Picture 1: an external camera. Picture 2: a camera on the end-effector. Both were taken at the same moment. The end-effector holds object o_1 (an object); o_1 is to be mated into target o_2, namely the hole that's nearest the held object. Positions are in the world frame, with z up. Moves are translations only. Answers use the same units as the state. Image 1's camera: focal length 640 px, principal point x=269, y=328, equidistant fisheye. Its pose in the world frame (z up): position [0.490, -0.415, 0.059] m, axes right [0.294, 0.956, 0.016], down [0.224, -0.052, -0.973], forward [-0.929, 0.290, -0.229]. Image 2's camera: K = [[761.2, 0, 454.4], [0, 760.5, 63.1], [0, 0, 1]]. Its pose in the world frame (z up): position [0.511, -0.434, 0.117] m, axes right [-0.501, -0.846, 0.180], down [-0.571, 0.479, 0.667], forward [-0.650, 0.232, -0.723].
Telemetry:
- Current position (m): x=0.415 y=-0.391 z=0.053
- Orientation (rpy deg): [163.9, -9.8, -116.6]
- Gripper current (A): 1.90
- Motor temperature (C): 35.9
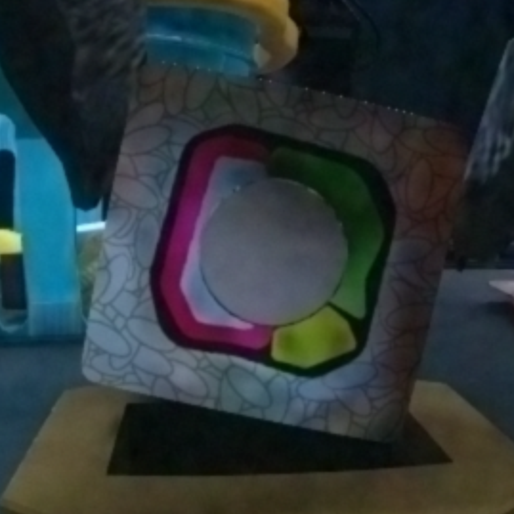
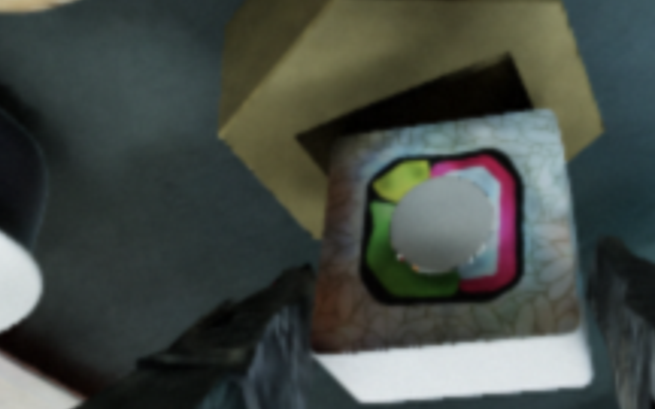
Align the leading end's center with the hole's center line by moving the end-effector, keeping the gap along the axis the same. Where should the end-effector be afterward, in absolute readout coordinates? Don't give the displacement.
x=0.419 y=-0.388 z=0.053

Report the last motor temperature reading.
35.9 C
